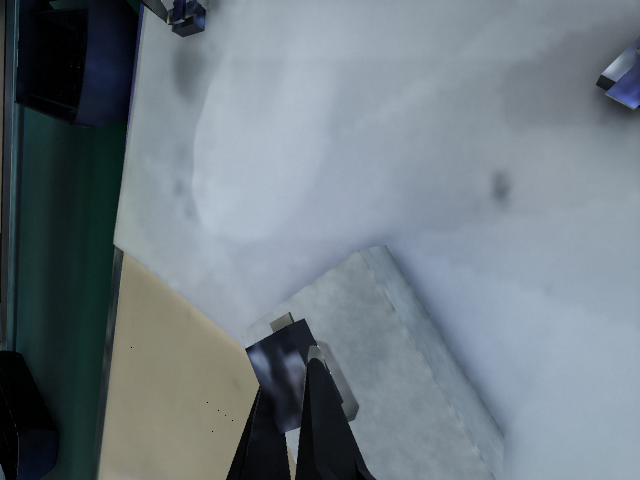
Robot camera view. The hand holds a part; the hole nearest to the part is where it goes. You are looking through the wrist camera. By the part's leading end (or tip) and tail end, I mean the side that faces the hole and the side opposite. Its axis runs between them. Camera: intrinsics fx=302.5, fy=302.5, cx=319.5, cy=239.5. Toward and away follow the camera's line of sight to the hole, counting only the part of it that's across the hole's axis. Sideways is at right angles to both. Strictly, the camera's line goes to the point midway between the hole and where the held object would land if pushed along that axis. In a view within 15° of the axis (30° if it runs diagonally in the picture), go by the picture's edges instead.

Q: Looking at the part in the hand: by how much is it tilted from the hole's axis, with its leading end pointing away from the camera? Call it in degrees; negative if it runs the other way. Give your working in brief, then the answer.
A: If it were straight, the part would be seen about 43° from end-on
It's seen about 40° from end-on
Its tail end leans 43 - 40 = 3° toward the camera, so its leading end points away from the camera
Final answer: 3

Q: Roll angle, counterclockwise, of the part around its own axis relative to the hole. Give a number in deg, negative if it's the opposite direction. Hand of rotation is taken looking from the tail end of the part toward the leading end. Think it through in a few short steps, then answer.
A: Across its leading end, its midline runs from (299, 348) to (314, 381)
Matched to the hole, that would run from (299, 348) to (315, 380)
So it's rolled about 2° clockwise
Final answer: -2

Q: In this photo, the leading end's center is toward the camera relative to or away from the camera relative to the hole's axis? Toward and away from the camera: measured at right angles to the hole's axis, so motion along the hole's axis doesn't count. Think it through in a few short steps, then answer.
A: Leading end at (307, 364), hole at (325, 381)
Gap along the axis ≈ 30.8 mm
Pushed straight in, it lands at (351, 335)
Its miss has a component of 47.1 px toward the camera
Scale that way ≈ 1.91 px/mm
Offset = 47.1 / 1.91 = 24.7 mm
Final answer: toward

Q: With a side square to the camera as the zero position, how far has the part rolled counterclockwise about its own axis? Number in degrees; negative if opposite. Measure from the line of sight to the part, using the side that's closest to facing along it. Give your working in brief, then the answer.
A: Across its leading end, its midline runs from (299, 348) to (314, 381)
Square to the camera, that would run from (298, 349) to (316, 380)
So it's rolled about 7° clockwise
Final answer: -7

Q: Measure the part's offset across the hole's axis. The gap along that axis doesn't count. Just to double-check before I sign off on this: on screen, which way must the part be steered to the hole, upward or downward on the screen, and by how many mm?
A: Downward, 8.8 mm

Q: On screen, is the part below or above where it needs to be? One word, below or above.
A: above
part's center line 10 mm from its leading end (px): (288, 377)
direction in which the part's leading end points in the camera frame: [0.51, -0.02, 0.86]
